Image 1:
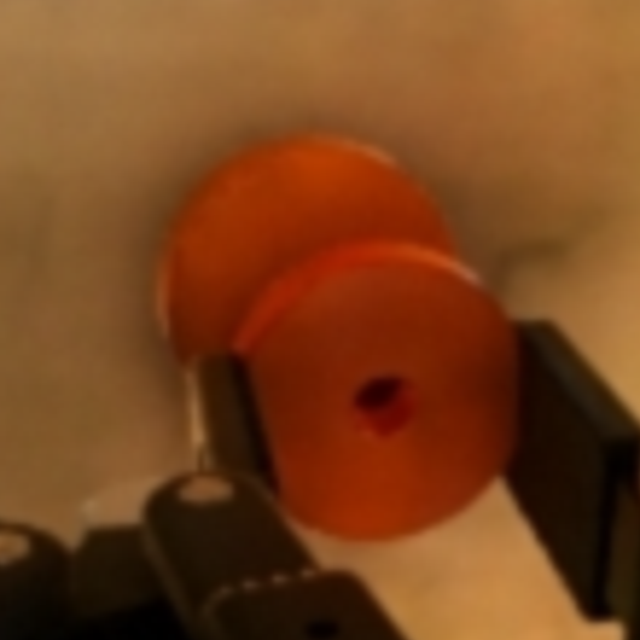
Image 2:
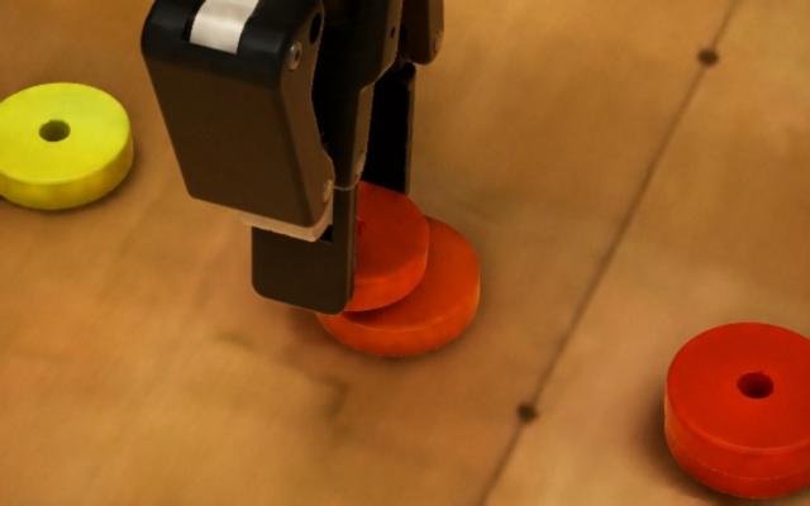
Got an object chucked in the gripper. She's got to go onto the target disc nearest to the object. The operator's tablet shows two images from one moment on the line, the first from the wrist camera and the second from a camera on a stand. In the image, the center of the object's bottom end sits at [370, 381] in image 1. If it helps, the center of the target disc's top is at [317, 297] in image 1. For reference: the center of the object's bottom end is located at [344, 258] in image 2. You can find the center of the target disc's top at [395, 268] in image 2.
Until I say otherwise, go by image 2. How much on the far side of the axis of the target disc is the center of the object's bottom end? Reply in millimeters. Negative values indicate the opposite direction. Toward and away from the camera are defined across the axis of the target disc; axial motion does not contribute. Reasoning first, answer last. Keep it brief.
Image 2: leading end at [344, 258], target disc at [395, 268]
Image 1: leading end at [370, 381], target disc at [317, 297]
Let g be the gap along the axis, d the offset away from image 2's camera, and s the offset to the right in image 2
s ≈ -11.2 mm
In image 2 it looks 2.5 mm out along the axis: 0.7 g + 0.71 d + 0.01 s = 2.5
In image 1 it looks -0.9 mm across the axis (right is positive): -0.98 d + 0.2 s = -0.9
Solving: g = 5.1 mm, d = -1.4 mm
Final answer: -1.4

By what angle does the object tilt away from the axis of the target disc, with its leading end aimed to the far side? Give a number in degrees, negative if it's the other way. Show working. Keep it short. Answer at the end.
If it were straight, the object would be seen about 45° from end-on
It's seen about 49° from end-on
Its tail end leans 49 - 45 = 4° to the far side, so its leading end points to the near side
Final answer: -4

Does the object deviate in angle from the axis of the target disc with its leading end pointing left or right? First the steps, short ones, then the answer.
Leading end at [344, 258]
10 mm back along its center line: [348, 223]
If it were straight, that would be at [343, 225]
The difference has a component of 4.8 px right
At about 4.57 px/mm, that's 4.8 / 4.57 = 1.1 mm
Its tail end leans asin(1.1 / 10) = 6° that way, so its leading end points left
Final answer: left

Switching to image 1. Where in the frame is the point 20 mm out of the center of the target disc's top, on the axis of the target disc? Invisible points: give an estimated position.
[364, 359]

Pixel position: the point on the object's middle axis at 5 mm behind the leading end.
[378, 395]

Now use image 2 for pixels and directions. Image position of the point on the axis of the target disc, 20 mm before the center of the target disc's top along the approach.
[393, 203]

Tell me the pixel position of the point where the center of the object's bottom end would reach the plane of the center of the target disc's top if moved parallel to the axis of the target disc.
[345, 273]

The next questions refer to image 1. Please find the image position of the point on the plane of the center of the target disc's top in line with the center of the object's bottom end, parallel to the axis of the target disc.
[359, 365]
